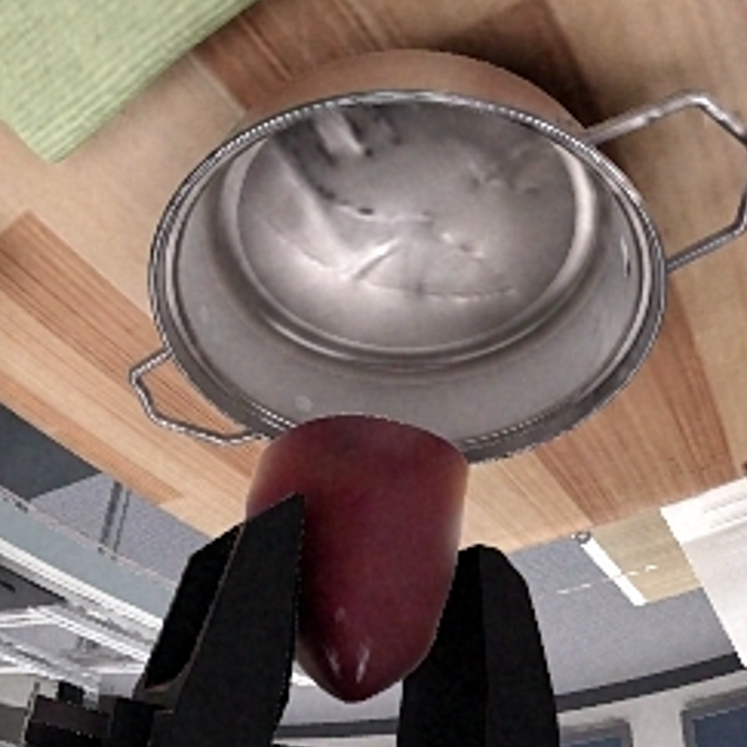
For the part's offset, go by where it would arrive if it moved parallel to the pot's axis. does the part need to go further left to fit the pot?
no

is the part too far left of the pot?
yes

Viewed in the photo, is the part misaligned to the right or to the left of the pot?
Left

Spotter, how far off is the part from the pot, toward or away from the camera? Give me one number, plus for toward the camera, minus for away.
-19.9 mm
